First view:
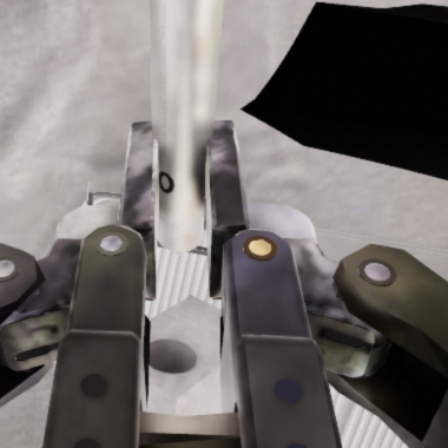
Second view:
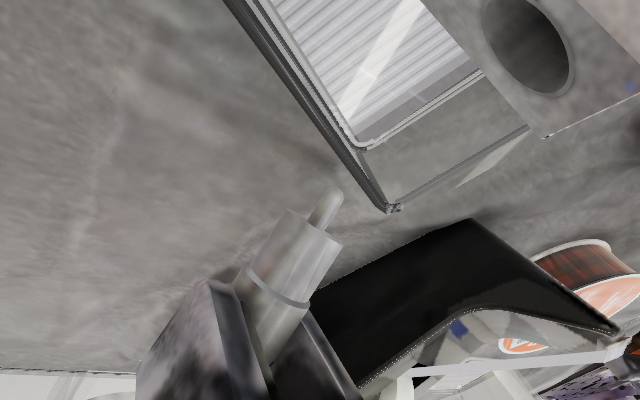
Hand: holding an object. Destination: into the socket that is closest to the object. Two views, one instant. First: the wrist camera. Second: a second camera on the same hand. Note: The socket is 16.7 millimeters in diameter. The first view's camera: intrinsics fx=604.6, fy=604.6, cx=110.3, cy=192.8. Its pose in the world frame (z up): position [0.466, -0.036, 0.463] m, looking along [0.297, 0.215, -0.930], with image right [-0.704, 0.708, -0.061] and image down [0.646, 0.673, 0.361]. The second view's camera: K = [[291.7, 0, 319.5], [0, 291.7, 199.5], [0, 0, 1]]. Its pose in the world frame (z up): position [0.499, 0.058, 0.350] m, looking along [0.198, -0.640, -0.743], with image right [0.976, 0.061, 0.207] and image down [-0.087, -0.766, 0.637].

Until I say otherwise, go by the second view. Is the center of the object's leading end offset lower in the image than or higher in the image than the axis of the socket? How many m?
Lower, 0.0008 m
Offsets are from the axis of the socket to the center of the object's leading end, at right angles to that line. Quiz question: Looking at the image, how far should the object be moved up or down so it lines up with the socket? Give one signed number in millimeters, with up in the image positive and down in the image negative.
+0.8 mm
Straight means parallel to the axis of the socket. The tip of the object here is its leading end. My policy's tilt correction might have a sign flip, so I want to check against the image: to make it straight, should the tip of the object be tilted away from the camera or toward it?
The tip should be tilted toward the camera.
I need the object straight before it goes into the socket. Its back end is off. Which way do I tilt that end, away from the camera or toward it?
Away from the camera.
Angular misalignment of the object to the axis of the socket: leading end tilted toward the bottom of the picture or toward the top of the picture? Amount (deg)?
Up, 21 degrees
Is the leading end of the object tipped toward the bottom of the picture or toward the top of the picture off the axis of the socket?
Up
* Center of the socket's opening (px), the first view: [169, 355]
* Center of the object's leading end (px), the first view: [179, 252]
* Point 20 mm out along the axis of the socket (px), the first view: [175, 298]
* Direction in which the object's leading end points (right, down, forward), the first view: [0.07, 0.68, 0.73]
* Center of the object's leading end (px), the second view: [339, 188]
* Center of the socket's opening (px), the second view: [521, 47]
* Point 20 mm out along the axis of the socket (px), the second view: [407, 132]
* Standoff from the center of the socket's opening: 0.0352 m
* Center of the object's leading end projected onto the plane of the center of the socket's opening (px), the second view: [525, 51]
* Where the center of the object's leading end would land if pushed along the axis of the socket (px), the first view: [167, 356]
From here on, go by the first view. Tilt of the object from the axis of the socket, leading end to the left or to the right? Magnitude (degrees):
Right, 3 degrees
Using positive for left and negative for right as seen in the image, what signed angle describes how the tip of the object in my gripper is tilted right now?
-3°
